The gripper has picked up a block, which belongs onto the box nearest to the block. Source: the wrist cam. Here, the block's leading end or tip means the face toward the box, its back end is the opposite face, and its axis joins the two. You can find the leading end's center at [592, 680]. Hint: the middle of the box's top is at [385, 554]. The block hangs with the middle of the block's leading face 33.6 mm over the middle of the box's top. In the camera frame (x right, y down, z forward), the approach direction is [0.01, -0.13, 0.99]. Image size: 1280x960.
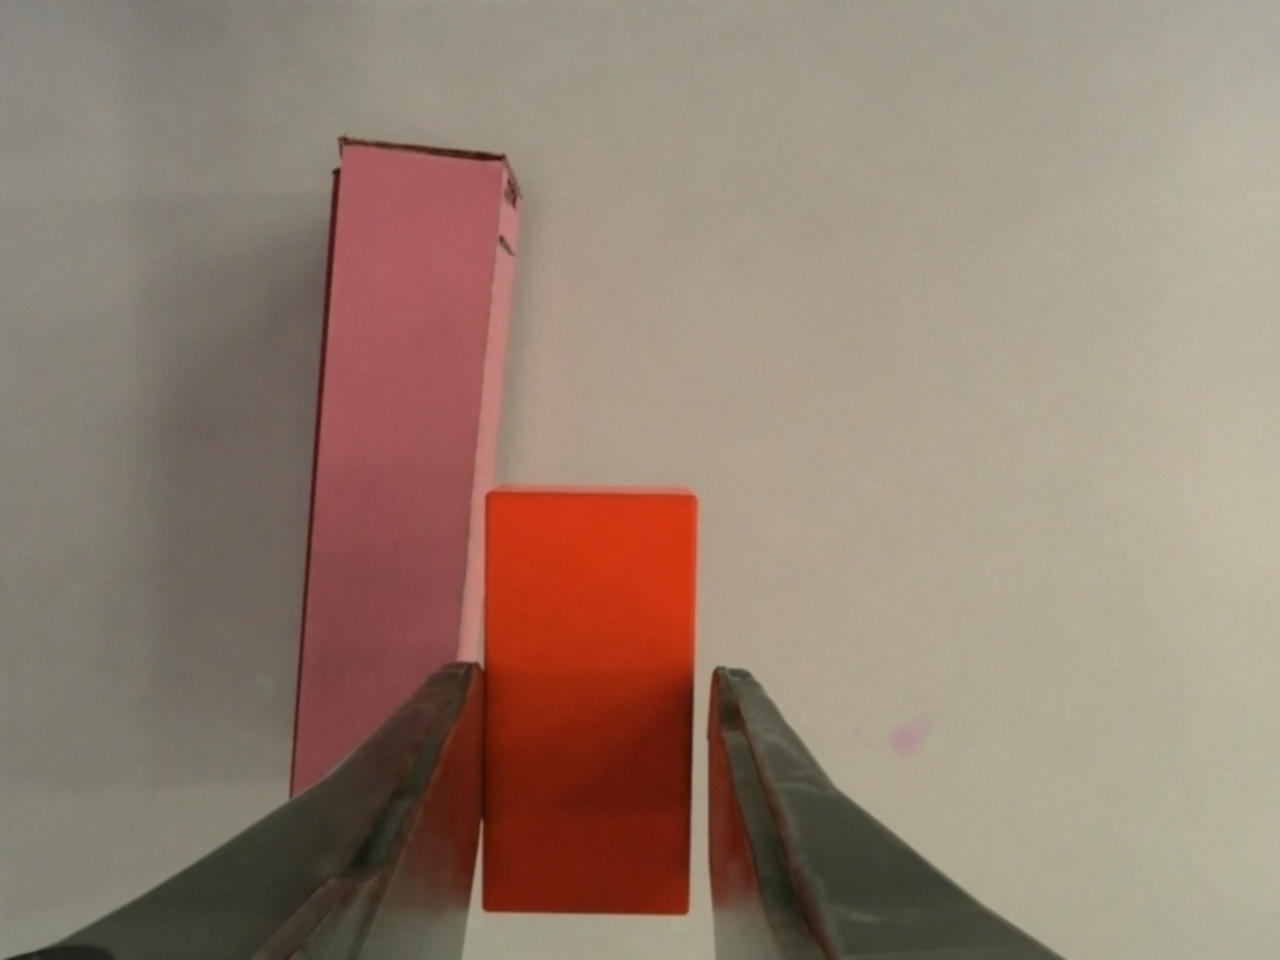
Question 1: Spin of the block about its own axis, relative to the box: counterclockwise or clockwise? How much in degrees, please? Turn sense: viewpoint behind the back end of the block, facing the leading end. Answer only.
5.4 deg counterclockwise
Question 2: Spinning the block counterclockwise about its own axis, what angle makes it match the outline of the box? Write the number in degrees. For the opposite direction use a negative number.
-5.4
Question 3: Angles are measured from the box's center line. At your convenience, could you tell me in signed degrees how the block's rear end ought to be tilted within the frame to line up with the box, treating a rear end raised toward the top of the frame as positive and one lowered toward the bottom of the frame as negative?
-3.5°
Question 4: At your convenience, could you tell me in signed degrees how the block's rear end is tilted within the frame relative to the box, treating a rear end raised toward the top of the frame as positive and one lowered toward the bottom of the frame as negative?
+3.5°
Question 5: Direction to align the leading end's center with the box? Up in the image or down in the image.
up
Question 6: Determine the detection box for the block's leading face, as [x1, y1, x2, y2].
[494, 483, 693, 873]
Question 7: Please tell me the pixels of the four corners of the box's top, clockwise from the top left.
[334, 136], [506, 155], [431, 939], [274, 922]
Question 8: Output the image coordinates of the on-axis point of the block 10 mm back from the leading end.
[589, 700]
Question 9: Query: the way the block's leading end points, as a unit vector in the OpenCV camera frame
[0.00, -0.07, 1.00]
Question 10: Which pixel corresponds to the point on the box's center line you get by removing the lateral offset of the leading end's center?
[326, 605]
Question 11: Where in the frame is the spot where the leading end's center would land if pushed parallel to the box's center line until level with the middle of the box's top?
[603, 616]
